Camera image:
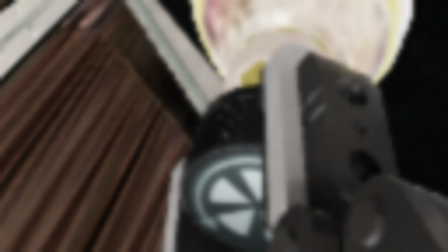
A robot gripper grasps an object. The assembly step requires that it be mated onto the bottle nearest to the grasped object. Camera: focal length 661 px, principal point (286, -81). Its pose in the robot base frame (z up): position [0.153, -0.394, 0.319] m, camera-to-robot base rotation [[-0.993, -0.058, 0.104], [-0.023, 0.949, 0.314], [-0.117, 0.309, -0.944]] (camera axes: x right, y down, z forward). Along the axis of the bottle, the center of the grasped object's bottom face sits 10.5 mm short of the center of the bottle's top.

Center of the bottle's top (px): (278, 103)
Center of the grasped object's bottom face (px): (271, 142)
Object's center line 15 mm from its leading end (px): (259, 200)
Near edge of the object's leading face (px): (284, 86)
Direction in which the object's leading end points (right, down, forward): [0.14, -0.45, 0.88]
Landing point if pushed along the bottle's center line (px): (278, 113)
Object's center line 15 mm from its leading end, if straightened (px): (260, 191)
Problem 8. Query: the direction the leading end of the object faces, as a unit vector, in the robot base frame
[-0.02, -0.15, -0.99]
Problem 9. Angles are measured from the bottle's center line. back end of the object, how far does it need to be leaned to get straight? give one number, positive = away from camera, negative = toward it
-9°
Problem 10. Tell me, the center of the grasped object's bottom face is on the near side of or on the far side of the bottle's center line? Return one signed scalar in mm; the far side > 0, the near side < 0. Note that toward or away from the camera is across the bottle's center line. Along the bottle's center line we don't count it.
2.5
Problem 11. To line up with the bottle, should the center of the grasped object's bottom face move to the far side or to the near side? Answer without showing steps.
Near side
